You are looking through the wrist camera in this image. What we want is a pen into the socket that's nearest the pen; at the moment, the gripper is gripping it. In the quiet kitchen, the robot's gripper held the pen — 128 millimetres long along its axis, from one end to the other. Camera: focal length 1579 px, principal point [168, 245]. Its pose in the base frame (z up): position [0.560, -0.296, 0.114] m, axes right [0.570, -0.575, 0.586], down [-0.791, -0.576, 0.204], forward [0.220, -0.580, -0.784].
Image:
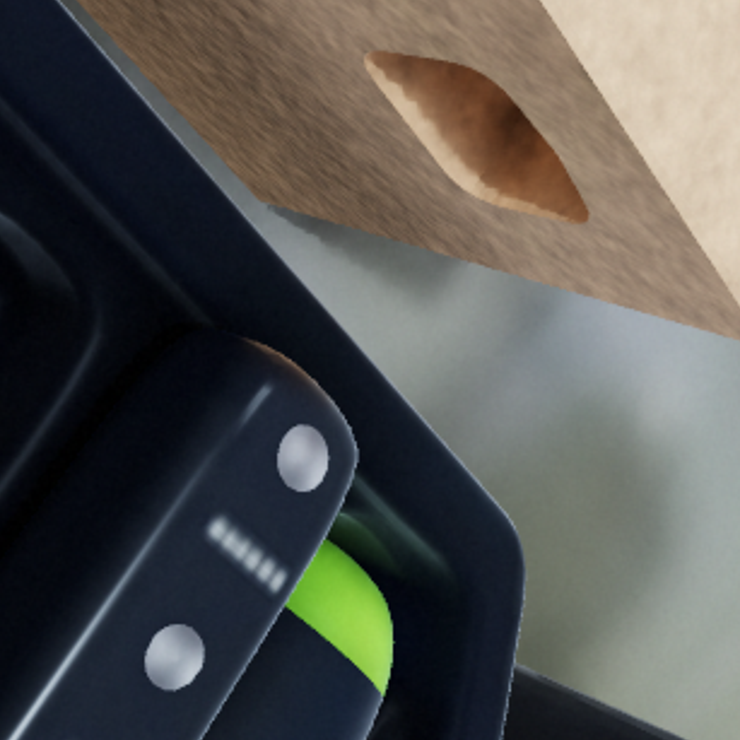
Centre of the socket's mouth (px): [479, 139]
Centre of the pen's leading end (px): [289, 368]
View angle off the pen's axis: 78 degrees
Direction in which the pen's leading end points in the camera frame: [0.56, -0.80, 0.22]
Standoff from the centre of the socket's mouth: 20.1 mm
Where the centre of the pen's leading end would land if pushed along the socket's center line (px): [448, 135]
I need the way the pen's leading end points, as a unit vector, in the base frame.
[1.00, 0.01, -0.01]
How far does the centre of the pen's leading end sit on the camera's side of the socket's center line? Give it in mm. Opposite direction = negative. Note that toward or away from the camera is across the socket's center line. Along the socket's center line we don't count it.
-2.5
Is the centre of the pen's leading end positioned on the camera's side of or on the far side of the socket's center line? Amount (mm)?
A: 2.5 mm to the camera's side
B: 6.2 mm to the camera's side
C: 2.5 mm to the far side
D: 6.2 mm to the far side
C
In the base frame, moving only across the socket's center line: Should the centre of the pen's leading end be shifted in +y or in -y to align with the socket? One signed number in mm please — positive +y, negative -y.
0.3
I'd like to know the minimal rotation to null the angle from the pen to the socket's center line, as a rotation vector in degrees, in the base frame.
[0, 0, 0]
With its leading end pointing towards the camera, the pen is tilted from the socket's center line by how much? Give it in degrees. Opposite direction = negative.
0
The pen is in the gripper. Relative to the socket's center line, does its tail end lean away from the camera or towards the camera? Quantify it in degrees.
0 degrees
